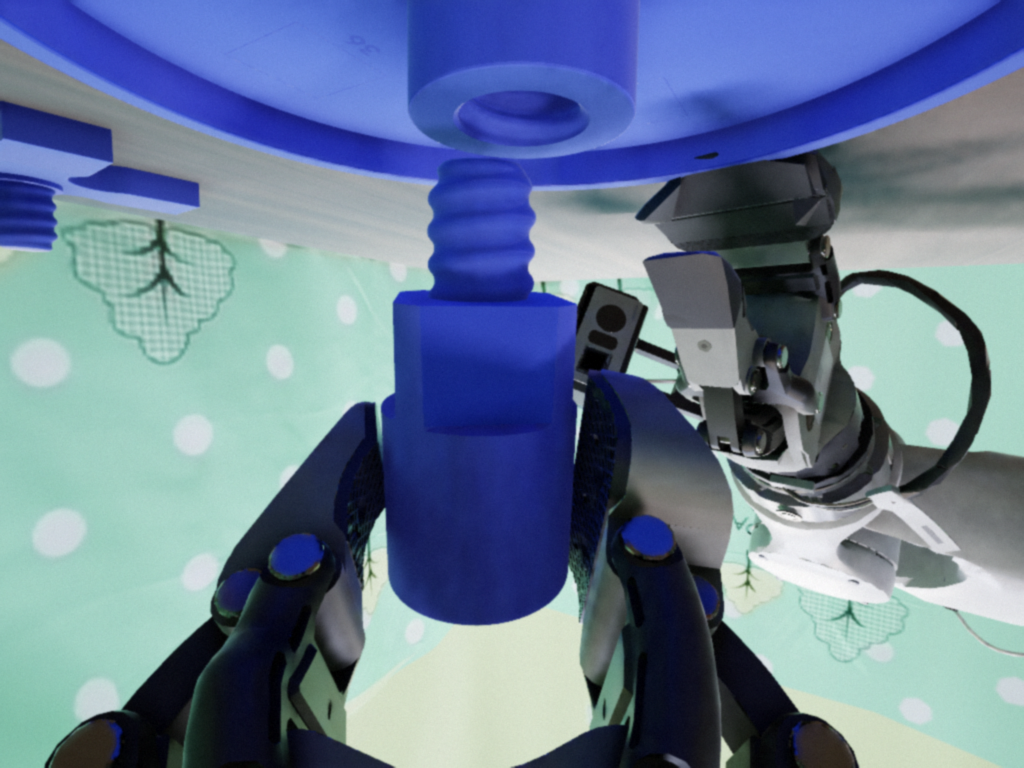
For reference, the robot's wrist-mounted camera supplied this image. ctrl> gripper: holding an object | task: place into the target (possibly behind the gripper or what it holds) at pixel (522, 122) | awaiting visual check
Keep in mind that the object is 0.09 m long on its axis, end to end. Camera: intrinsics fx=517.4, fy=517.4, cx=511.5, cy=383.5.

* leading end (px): (481, 164)
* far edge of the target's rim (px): (519, 146)
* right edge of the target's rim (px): (588, 124)
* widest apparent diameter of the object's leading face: 89 px
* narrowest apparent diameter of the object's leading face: 14 px
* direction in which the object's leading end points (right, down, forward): [0.02, -0.97, -0.25]
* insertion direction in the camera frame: [0.02, -1.00, -0.10]
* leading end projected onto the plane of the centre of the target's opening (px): (482, 124)
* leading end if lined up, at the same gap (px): (521, 163)
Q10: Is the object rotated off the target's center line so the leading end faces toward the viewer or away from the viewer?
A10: toward
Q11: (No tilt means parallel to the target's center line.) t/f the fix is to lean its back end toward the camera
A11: true
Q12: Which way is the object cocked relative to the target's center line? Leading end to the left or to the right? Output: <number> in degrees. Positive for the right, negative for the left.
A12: 0
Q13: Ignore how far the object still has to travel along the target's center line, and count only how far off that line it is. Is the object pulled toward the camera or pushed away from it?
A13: pushed
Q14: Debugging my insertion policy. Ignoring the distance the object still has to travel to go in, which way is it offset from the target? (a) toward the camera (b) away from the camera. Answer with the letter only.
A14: b
